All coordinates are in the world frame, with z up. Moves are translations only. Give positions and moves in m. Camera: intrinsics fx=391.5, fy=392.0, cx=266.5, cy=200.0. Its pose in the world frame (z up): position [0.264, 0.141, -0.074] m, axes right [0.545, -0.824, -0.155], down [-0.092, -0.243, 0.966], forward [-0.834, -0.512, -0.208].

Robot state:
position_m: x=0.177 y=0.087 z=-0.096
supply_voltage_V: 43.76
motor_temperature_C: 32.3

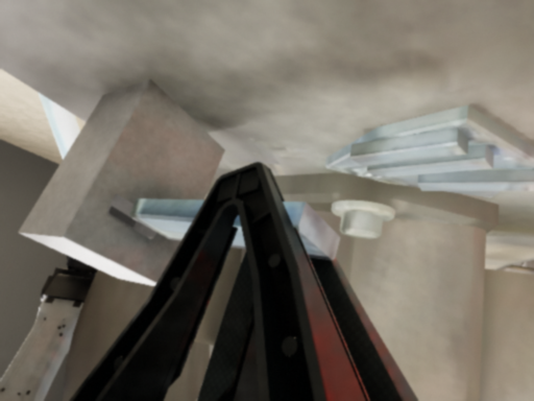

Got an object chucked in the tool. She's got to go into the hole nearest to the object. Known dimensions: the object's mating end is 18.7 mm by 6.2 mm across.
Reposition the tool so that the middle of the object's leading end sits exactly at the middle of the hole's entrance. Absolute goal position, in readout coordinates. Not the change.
x=0.175 y=0.093 z=-0.096

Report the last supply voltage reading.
43.76 V
